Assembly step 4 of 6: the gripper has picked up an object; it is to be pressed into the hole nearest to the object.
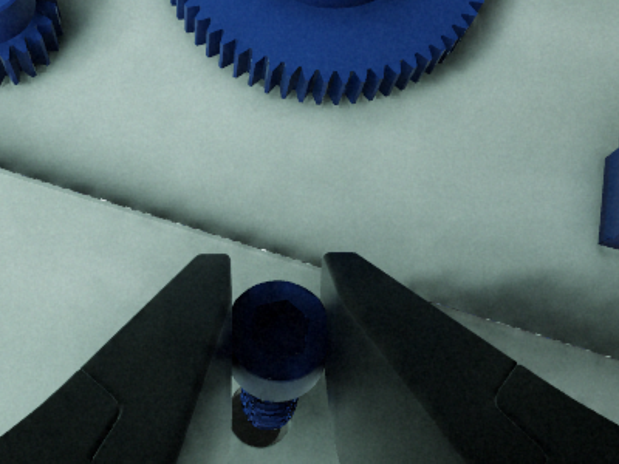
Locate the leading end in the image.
(268, 401)
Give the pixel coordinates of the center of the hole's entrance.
(260, 413)
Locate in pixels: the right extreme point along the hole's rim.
(291, 413)
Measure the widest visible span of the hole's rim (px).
67 px
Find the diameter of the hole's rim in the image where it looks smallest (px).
62 px
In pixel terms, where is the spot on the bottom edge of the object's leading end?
(269, 430)
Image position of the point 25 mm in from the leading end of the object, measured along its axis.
(277, 337)
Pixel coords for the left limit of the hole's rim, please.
(228, 412)
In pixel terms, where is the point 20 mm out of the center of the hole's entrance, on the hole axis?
(272, 401)
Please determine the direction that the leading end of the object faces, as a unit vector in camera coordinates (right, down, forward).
[-0.02, 0.59, 0.81]
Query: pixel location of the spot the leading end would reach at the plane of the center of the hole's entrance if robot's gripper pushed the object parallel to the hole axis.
(267, 402)
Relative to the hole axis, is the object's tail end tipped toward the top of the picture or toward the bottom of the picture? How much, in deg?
Up, 12°
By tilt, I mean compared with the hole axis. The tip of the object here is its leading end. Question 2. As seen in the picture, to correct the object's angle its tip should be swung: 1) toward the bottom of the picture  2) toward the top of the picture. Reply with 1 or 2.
2
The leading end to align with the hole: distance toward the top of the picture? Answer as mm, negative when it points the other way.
-1.4
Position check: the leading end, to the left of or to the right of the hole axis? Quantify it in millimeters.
Right, 1.0 mm
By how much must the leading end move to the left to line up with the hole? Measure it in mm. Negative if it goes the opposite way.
1.0
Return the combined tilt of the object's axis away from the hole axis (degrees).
12°
